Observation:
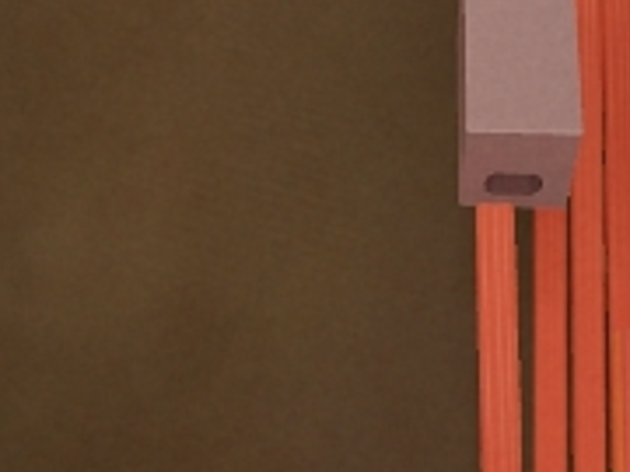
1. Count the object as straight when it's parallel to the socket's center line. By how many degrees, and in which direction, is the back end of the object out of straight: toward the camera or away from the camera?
14°, away from the camera

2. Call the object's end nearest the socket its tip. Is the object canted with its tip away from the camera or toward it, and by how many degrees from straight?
Tip toward the camera, 14°

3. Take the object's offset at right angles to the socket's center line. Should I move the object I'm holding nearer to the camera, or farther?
I should move it farther.

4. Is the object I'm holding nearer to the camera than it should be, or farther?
It's nearer than it should be.

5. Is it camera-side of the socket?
Yes.

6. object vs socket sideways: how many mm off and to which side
3.3 mm, left

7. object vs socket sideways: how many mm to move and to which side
3.3 mm, right
